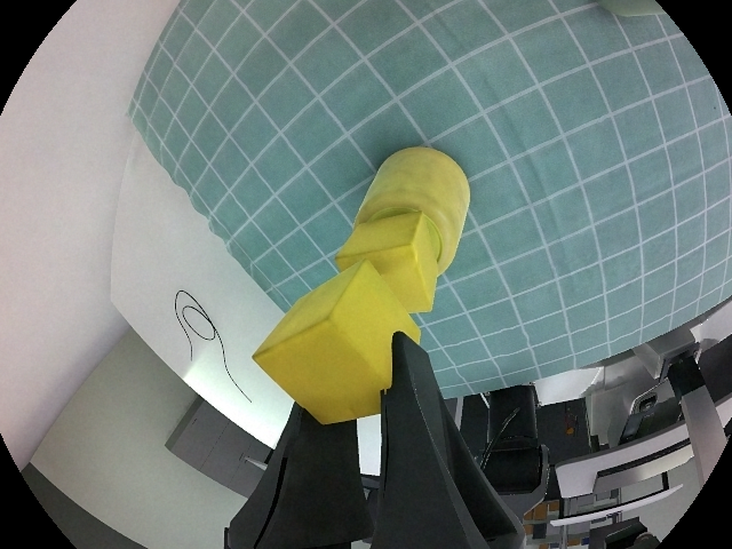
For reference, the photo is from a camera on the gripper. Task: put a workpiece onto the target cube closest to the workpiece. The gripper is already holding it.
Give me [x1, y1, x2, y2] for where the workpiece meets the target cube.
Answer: [250, 240, 480, 470]
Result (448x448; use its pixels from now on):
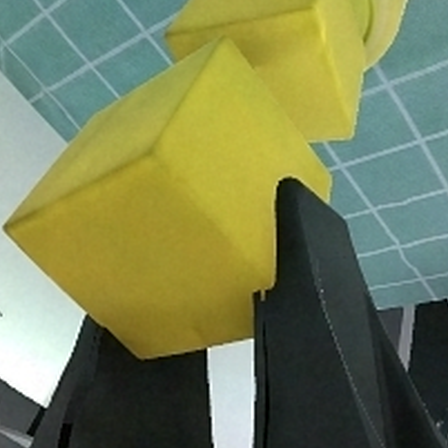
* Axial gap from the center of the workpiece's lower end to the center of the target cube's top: 21 mm
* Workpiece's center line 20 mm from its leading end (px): [175, 215]
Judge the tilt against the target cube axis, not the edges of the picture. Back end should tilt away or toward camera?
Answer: away
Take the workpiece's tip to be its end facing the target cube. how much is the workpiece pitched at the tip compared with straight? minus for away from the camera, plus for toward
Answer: -9°
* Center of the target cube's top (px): [259, 89]
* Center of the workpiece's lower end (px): [208, 146]
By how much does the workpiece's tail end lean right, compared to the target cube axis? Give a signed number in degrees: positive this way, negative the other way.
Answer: 0
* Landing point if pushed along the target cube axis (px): [238, 82]
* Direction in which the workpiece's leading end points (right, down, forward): [0.24, -0.44, 0.86]
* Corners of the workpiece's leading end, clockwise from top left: [92, 114], [226, 30], [334, 176], [195, 232]
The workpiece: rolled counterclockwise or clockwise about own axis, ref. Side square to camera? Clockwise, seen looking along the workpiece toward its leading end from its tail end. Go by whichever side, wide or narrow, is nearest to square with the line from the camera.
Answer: Clockwise
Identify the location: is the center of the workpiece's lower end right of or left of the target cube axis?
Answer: Left
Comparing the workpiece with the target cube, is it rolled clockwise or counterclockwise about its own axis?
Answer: Counterclockwise
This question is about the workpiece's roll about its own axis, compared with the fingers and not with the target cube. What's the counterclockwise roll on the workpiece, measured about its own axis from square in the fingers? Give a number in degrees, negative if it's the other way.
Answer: +2
